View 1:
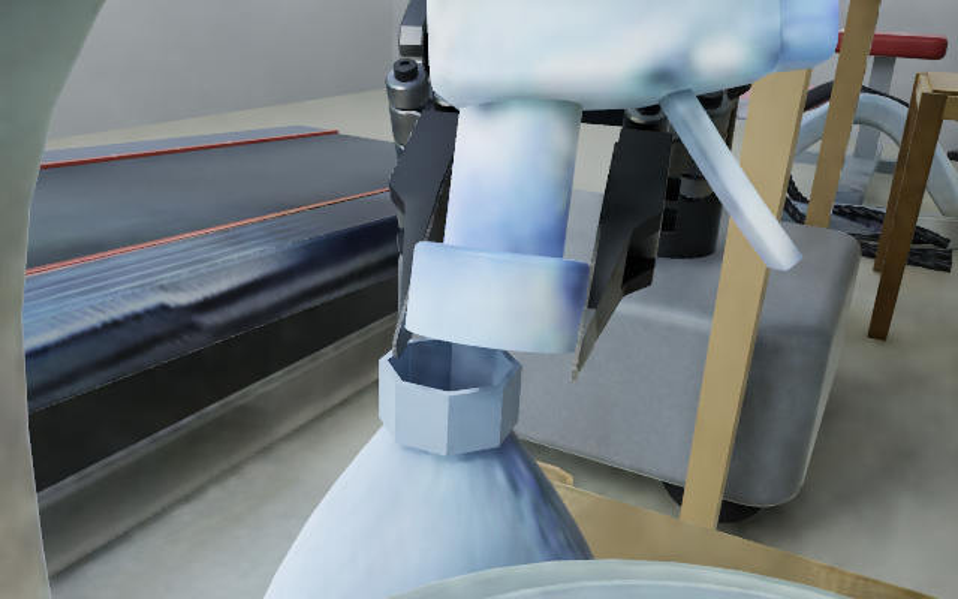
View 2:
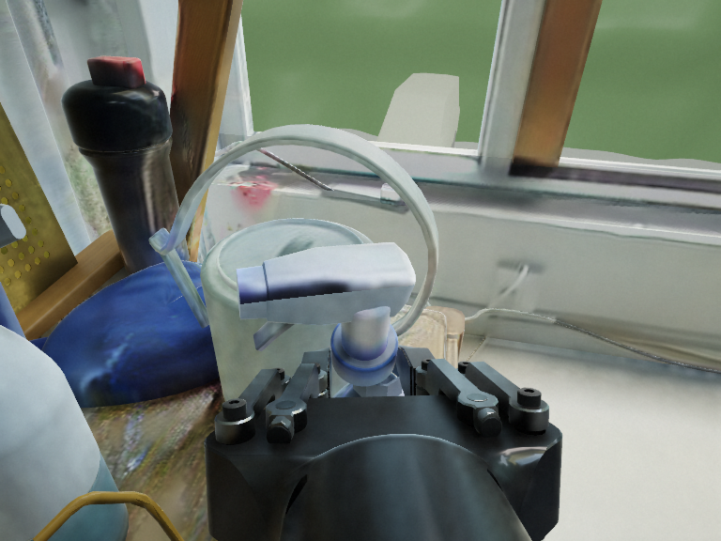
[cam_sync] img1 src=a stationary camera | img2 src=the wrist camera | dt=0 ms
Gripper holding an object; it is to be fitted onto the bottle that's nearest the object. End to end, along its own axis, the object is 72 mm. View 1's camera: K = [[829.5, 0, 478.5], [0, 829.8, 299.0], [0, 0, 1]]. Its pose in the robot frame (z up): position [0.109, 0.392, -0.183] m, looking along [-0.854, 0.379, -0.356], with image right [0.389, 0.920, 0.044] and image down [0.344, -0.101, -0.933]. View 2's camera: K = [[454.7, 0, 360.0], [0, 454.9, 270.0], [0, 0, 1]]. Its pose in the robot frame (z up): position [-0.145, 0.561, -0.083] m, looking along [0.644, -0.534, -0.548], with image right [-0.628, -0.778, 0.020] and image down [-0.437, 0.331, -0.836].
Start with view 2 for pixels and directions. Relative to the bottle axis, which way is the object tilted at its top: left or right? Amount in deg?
right, 1 degree
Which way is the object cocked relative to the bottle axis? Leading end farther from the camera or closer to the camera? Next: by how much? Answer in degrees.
farther, 17 degrees
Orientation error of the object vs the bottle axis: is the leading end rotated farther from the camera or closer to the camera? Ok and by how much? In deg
farther, 17 degrees
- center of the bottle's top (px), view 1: (450, 362)
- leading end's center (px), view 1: (492, 337)
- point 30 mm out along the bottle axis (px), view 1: (456, 209)
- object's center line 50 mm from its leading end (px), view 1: (526, 63)
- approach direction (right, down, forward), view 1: [-0.04, 0.93, 0.36]
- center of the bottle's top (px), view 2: (379, 366)
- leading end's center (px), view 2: (363, 356)
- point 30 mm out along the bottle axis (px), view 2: (381, 321)
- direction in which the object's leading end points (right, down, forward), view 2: [-0.02, 0.63, 0.77]
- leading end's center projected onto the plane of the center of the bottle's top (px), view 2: (363, 366)
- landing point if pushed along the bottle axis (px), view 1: (490, 370)
